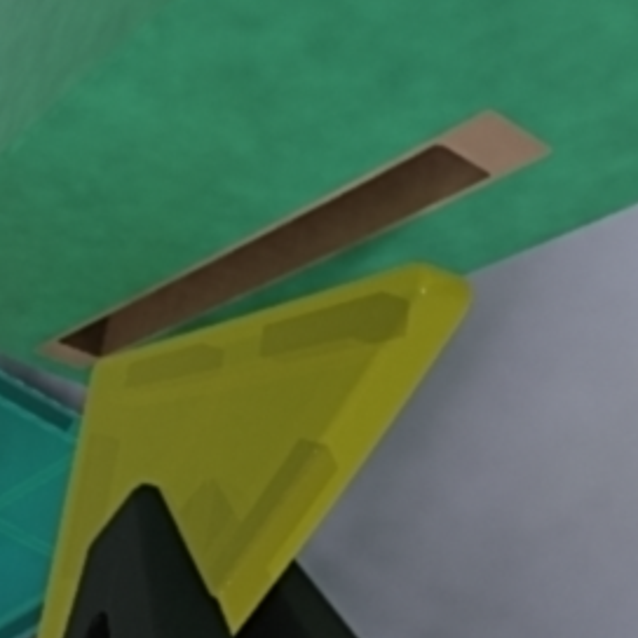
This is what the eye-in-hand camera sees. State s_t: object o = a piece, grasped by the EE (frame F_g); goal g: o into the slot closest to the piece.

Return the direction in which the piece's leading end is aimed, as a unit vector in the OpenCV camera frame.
[0.20, -0.93, 0.31]

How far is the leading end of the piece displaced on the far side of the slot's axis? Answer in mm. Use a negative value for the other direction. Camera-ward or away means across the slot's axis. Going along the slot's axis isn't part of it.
-2.2

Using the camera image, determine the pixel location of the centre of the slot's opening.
(229, 276)

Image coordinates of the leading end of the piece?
(238, 328)

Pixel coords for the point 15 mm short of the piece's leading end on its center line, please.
(215, 464)

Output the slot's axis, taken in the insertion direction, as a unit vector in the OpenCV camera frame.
[0.19, -0.87, 0.45]

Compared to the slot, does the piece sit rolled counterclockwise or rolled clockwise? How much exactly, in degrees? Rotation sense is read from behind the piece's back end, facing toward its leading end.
5 deg counterclockwise

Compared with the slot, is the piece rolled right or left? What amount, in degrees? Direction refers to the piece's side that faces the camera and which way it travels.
5 deg left

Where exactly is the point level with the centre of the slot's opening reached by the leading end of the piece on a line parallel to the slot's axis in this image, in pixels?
(247, 270)

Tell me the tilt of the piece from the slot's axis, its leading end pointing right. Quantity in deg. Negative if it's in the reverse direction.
1

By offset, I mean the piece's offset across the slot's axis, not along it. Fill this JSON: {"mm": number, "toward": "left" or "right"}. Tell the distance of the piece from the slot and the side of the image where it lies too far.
{"mm": 1.8, "toward": "right"}

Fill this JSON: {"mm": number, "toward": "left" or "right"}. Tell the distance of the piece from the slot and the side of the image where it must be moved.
{"mm": 1.8, "toward": "left"}

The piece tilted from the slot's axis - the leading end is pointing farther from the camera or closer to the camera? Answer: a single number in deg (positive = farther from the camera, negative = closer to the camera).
-9

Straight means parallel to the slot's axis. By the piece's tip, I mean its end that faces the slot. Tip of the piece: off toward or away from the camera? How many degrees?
Toward, 9°

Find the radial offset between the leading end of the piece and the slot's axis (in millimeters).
2.9
